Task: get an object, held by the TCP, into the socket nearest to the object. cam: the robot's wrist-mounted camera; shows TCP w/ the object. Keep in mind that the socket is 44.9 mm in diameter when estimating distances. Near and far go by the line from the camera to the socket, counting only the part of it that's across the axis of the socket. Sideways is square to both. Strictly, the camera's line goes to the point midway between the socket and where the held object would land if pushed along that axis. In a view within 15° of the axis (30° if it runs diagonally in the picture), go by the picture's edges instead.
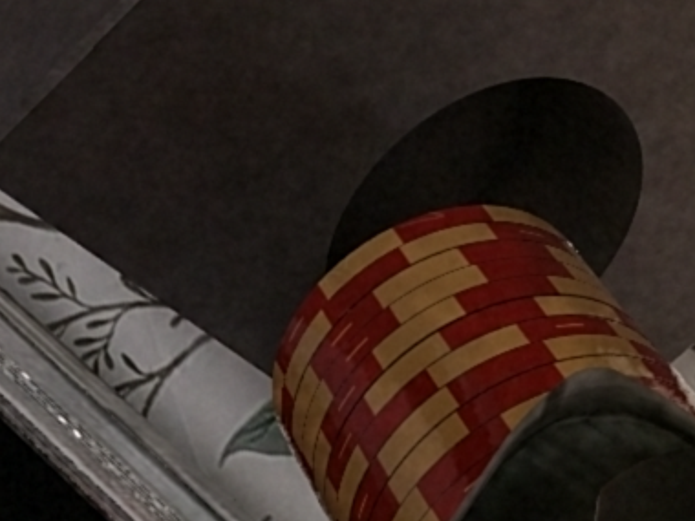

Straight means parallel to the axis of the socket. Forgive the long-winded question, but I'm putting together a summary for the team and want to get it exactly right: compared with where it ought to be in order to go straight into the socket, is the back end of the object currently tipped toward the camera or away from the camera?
Toward

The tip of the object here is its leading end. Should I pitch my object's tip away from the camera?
No.

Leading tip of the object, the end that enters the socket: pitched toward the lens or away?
Away

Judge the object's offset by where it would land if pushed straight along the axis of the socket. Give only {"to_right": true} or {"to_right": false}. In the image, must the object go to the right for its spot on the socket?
{"to_right": true}

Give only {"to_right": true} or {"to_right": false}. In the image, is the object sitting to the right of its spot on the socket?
{"to_right": false}

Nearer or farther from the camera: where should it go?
farther

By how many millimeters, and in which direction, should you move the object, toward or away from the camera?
9.3 mm away from the camera

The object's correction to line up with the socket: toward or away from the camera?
Away
